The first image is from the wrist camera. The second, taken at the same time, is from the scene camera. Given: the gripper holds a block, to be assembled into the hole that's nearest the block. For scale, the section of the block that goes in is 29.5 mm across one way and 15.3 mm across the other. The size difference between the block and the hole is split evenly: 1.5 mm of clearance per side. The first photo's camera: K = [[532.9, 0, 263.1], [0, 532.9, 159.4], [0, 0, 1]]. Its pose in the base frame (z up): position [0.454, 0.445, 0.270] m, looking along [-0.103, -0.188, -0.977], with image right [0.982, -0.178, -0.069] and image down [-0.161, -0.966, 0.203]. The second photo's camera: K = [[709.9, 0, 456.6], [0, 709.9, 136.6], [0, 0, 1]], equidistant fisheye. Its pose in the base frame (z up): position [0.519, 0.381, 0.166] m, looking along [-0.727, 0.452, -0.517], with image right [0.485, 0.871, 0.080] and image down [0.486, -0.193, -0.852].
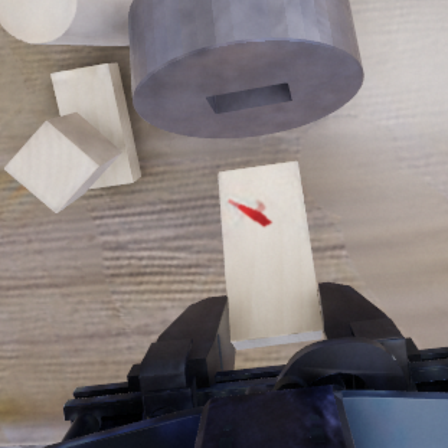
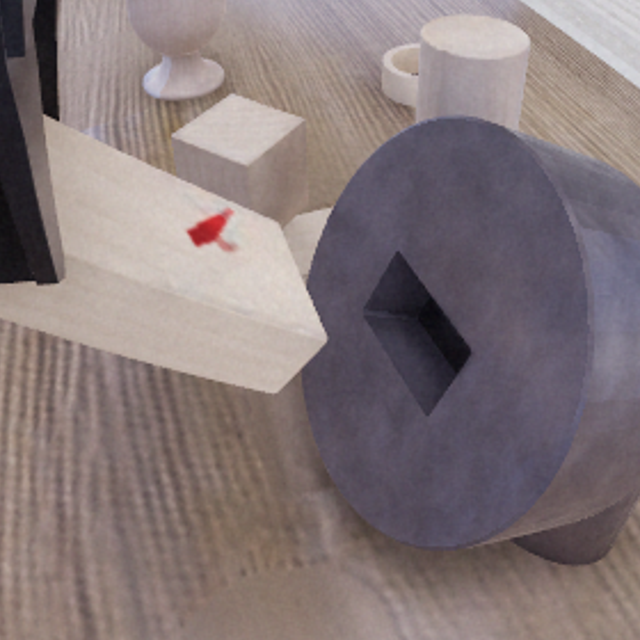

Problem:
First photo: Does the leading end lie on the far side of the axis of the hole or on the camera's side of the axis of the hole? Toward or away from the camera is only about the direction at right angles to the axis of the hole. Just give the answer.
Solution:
camera's side
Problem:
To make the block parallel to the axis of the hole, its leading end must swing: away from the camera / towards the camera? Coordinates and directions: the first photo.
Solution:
towards
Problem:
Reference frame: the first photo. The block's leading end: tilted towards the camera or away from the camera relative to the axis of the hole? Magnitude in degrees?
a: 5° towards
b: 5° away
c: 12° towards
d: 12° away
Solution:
d
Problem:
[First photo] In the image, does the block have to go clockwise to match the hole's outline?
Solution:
No.
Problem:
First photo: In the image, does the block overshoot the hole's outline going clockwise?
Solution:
Yes.
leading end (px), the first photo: (259, 174)
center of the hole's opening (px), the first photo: (250, 99)
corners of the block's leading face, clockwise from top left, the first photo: (217, 170), (297, 159), (298, 178), (223, 189)
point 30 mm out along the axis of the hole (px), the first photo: (259, 170)
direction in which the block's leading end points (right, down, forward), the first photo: [-0.11, -0.87, 0.49]
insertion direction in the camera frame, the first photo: [-0.12, -0.95, 0.29]
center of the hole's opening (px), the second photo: (411, 330)
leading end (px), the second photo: (278, 305)
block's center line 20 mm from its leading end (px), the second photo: (183, 273)
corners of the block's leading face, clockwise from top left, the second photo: (280, 221), (331, 340), (277, 396), (235, 275)
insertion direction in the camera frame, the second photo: [0.73, 0.23, 0.64]
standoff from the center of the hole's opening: 32.5 mm
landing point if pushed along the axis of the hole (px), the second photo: (419, 319)
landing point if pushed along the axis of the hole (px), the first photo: (249, 95)
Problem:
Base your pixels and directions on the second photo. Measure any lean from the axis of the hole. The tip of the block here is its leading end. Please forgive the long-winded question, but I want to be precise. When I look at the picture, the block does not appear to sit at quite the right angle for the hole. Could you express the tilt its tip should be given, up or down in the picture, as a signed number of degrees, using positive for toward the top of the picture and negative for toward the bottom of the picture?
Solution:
+9°
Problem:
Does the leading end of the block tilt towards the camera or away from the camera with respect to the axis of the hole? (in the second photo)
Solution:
away
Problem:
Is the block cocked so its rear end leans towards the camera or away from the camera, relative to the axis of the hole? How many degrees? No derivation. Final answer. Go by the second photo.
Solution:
9° towards
